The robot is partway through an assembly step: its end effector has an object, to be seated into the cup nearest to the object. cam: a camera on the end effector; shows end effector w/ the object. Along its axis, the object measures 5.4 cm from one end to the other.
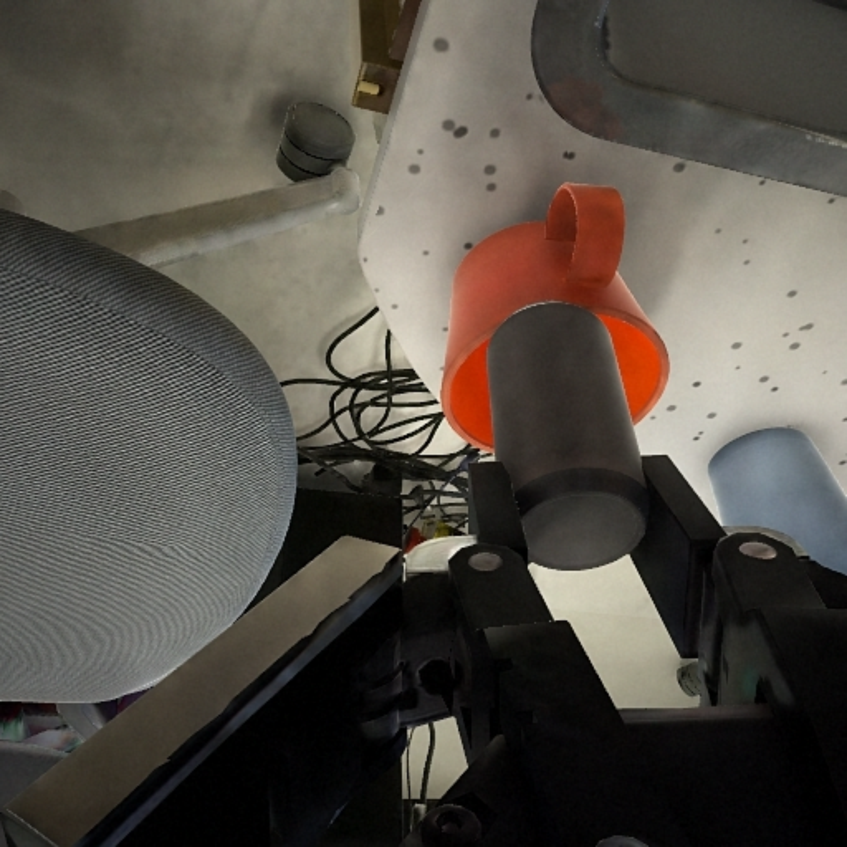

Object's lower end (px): (546, 342)
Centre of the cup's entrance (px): (555, 391)
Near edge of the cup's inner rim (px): (538, 318)
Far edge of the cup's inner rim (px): (569, 451)
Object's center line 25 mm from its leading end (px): (560, 421)
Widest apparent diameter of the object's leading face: 112 px
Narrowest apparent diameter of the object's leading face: 84 px
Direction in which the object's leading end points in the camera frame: [-0.01, -0.71, 0.71]
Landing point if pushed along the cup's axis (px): (541, 318)
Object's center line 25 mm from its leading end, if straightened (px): (567, 429)
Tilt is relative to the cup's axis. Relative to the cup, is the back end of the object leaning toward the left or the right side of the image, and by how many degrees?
Toward the left side, 2 degrees
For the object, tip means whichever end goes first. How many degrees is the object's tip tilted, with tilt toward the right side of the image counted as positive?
2°
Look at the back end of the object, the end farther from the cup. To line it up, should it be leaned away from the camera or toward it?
Away
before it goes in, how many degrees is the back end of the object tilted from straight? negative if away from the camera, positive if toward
+7°
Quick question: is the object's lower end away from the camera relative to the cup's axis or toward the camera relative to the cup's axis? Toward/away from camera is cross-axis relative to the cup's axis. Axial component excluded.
Toward
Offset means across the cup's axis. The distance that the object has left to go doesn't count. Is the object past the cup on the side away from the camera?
No
